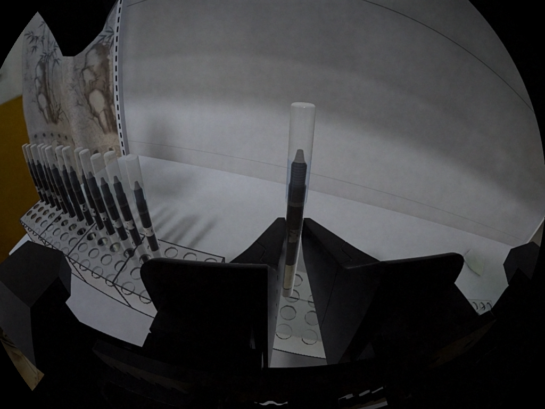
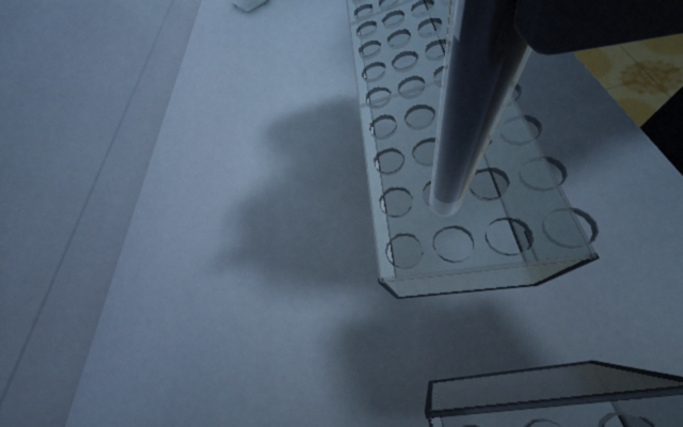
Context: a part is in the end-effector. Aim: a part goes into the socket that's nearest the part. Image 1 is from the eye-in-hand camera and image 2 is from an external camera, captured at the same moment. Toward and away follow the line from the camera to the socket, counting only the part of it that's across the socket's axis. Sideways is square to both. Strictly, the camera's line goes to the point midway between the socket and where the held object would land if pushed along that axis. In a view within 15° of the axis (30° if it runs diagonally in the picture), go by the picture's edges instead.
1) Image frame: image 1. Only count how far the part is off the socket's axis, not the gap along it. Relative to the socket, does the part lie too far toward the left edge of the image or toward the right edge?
It lies too far toward the left edge.
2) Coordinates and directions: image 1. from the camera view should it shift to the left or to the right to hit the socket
to the right
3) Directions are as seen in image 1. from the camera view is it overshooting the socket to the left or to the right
to the left
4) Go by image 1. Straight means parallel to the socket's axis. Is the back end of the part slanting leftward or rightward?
It slants leftward.
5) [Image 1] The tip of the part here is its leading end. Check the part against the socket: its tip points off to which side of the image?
Right
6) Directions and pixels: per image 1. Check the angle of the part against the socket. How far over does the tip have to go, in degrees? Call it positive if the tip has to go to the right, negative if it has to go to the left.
-6.5°
